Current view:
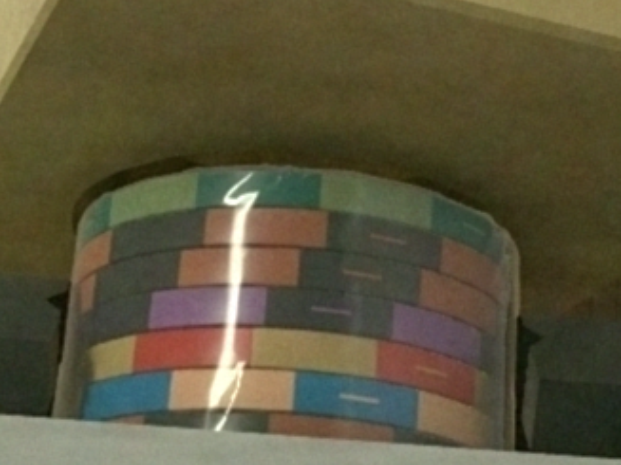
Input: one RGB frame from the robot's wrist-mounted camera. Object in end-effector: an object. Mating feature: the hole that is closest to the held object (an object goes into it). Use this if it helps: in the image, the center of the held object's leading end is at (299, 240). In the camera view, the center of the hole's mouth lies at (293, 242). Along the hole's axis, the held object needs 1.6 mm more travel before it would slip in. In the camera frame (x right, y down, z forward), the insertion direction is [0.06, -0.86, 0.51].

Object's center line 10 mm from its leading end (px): (291, 345)
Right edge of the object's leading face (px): (520, 256)
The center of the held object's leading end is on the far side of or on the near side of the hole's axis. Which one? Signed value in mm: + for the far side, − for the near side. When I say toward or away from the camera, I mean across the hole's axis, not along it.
-4.8
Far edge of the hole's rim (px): (287, 316)
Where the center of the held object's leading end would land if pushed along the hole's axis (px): (300, 223)
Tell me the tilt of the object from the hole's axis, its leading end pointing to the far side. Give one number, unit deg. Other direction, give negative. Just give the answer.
-2
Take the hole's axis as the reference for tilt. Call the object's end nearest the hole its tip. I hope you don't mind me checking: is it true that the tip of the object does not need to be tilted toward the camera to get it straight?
Yes
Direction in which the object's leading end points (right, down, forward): [0.06, -0.88, 0.48]
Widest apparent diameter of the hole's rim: 441 px
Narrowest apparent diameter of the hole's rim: 164 px
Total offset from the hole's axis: 4.8 mm
